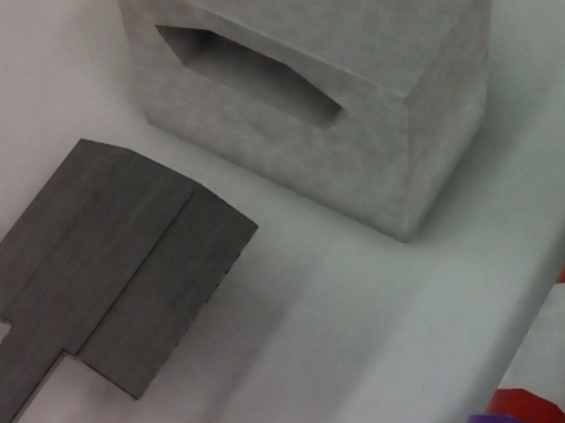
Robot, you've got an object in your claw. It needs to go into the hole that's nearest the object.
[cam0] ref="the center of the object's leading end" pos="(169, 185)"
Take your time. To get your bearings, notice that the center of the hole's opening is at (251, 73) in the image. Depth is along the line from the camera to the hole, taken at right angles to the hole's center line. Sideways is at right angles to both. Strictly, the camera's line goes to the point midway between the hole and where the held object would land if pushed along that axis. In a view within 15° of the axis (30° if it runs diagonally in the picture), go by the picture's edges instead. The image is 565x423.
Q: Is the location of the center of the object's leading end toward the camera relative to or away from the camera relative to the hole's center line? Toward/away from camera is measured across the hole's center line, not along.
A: Away
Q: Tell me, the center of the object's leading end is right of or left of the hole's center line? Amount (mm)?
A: 0.2 mm left
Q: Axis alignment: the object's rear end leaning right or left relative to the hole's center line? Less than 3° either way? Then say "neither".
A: neither
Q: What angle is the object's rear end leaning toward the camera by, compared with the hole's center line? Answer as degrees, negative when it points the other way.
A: -1
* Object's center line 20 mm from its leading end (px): (106, 271)
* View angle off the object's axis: 68°
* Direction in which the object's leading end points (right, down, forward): [0.49, -0.76, 0.43]
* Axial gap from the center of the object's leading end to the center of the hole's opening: 22.1 mm
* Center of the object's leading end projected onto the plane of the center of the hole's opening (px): (234, 95)
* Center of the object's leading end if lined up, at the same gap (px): (185, 166)
